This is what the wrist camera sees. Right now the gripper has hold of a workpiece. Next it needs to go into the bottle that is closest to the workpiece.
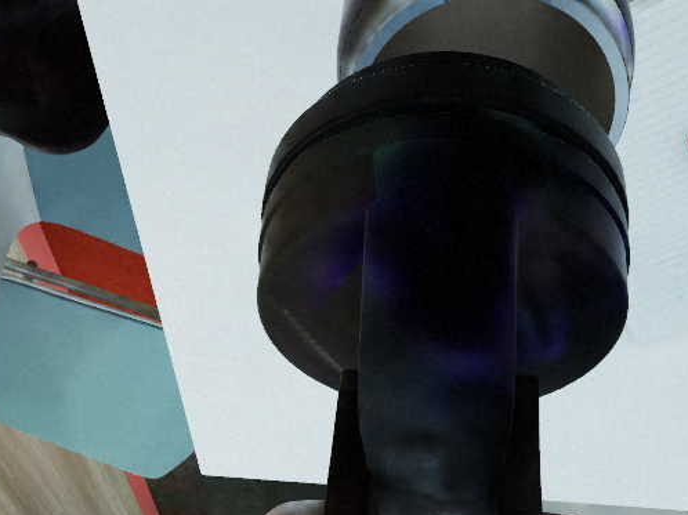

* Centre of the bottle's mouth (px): (485, 121)
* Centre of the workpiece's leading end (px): (444, 188)
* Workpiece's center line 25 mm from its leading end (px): (441, 277)
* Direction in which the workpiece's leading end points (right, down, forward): [0.05, -0.88, 0.48]
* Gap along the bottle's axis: 46.6 mm
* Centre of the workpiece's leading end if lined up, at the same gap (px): (491, 240)
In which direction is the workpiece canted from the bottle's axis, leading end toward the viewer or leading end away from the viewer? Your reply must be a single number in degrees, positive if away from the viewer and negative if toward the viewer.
-6
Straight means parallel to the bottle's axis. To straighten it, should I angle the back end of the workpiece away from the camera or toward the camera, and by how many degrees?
Toward the camera, 6 degrees
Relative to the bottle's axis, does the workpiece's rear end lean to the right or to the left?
Left
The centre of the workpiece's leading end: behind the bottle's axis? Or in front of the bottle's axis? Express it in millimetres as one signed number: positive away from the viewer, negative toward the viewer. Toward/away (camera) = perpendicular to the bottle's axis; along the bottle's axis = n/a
-16.5
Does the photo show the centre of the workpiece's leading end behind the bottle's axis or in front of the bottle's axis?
In front
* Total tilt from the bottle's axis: 6°
